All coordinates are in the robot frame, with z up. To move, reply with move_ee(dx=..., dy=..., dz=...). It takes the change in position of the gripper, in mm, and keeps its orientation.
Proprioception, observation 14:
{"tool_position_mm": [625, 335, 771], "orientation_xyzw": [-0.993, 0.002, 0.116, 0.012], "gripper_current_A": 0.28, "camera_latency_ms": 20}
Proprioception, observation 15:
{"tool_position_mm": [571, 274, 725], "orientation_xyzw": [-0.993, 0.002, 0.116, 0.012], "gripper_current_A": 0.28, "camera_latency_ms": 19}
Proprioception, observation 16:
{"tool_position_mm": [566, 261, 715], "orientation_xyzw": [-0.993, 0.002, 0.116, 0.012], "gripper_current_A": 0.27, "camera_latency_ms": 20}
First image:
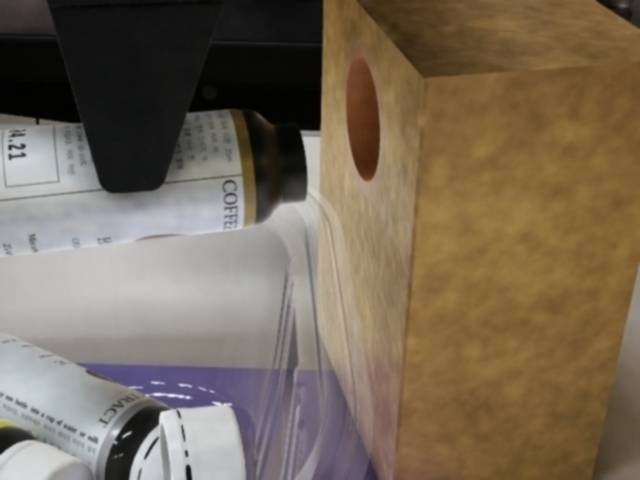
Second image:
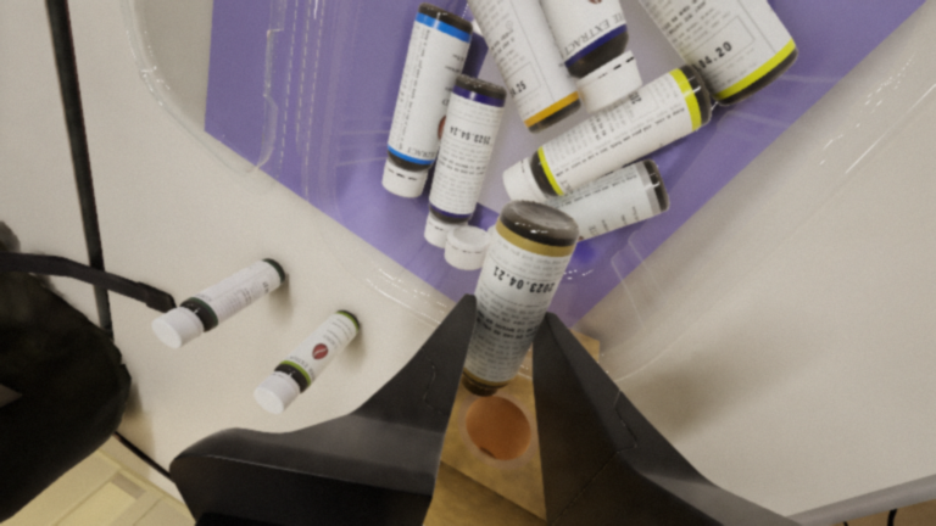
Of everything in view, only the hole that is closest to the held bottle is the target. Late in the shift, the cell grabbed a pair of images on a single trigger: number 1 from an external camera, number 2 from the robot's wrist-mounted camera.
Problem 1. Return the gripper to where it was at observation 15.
move_ee(dx=5, dy=13, dz=10)
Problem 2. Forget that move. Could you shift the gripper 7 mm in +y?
move_ee(dx=0, dy=7, dz=0)
